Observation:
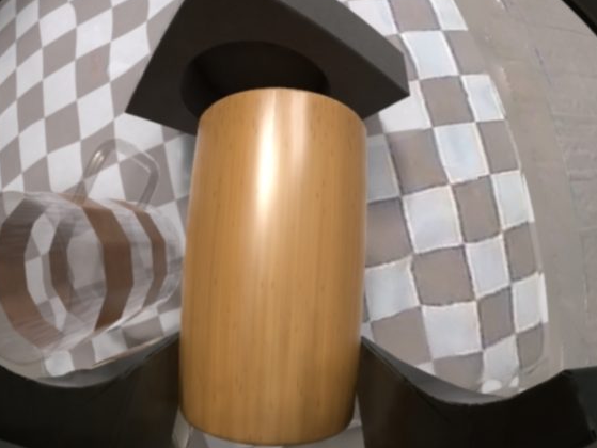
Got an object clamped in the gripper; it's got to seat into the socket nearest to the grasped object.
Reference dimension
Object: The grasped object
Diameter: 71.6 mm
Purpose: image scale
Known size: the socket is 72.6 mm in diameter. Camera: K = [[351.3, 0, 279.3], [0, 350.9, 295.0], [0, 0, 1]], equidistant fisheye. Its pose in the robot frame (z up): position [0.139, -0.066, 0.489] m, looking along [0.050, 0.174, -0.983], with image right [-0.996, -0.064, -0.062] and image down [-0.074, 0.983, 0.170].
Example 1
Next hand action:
Swing the object's back end 2° to the left and 10° toward the viewer, pivoting on its leading end. Shift the object 14.4 mm to the left and 5.7 mm away from the viewer. Then push it straight in.
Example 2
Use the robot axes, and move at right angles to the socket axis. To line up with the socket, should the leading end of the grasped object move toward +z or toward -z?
-z
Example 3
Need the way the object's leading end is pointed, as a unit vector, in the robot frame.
[0.02, -0.99, -0.17]
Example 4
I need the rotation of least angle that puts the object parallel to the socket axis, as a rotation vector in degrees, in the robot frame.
[10, 0, -1]
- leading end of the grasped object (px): x=282, y=130
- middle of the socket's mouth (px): x=254, y=97
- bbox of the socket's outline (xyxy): [179, 40, 332, 139]
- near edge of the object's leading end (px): x=293, y=86
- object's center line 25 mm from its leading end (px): x=279, y=183
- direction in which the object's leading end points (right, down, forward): [0.06, -1.00, 0.00]
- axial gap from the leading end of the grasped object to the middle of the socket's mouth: 22.6 mm
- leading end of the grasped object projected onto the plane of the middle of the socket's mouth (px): x=286, y=93
